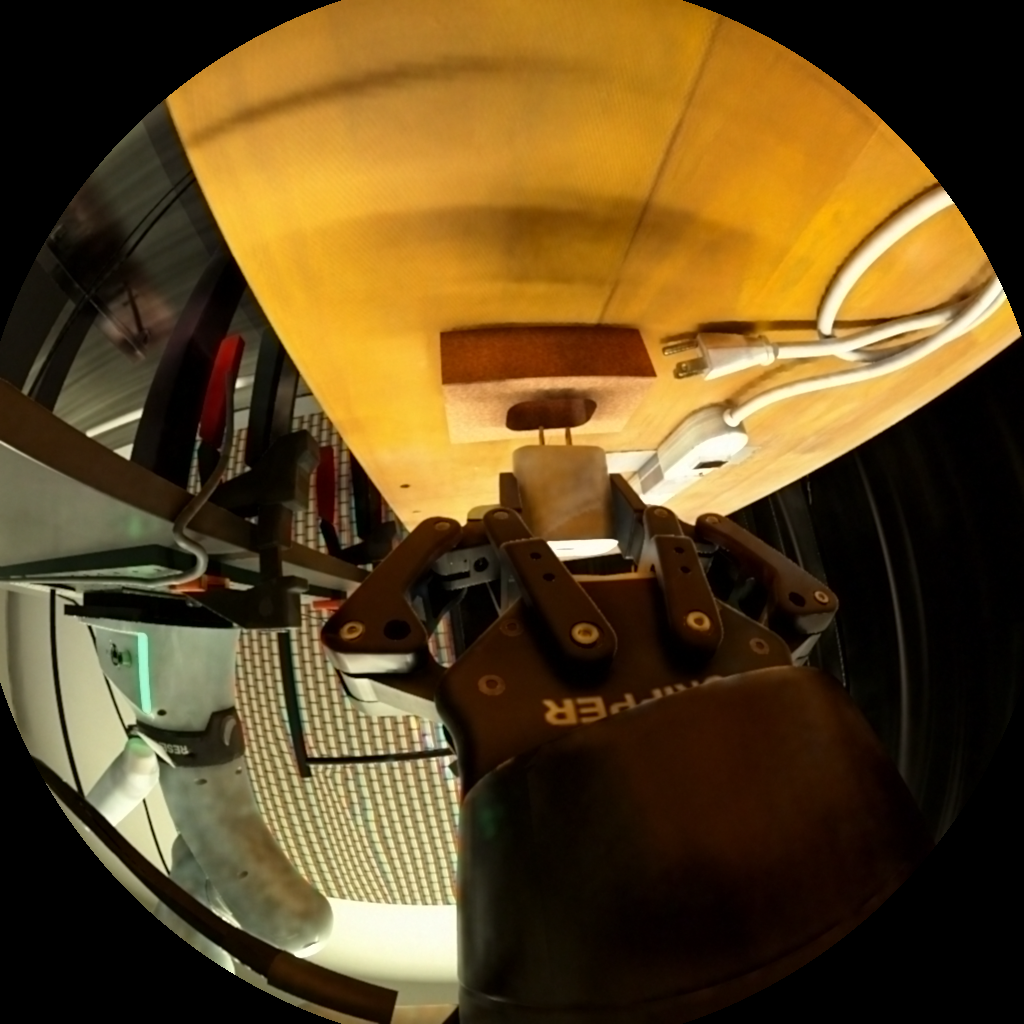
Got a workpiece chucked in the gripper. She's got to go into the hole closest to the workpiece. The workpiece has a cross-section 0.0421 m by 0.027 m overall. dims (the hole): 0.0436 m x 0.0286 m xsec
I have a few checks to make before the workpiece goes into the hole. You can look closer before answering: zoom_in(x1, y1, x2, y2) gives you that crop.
zoom_in(460, 370, 680, 590)
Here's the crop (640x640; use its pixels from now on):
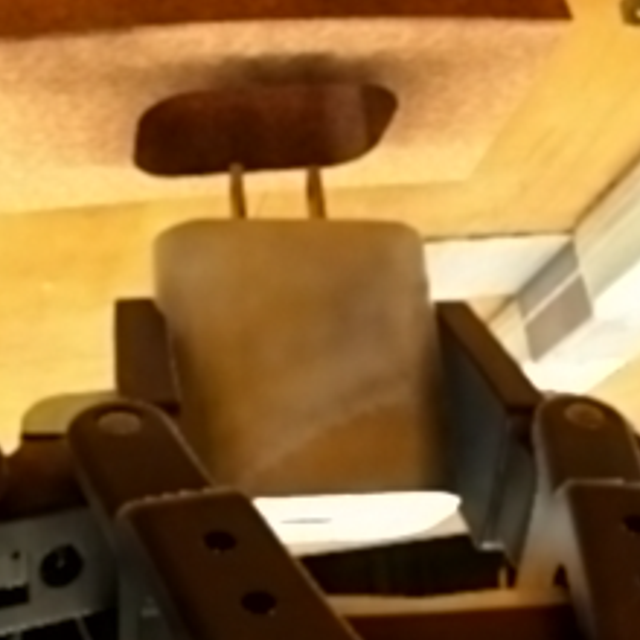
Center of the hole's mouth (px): (264,132)
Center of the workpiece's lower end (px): (273,170)
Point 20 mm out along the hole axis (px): (286,241)
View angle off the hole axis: 61°
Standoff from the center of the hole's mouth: 7.9 mm
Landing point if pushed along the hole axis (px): (265,128)
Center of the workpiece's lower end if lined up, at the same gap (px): (273,174)

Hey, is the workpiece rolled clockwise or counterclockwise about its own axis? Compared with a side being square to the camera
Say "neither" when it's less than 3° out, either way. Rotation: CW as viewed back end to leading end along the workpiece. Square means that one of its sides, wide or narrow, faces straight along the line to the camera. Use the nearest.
Clockwise

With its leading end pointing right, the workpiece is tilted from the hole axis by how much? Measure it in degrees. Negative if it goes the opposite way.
+4

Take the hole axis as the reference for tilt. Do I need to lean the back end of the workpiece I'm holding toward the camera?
No.

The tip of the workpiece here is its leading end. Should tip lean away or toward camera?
toward

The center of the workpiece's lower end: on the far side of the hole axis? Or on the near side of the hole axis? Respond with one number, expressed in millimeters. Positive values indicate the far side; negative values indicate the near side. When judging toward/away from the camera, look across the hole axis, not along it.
-1.5

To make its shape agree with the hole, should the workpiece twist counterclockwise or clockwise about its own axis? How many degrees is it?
0°
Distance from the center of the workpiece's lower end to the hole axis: 1.5 mm
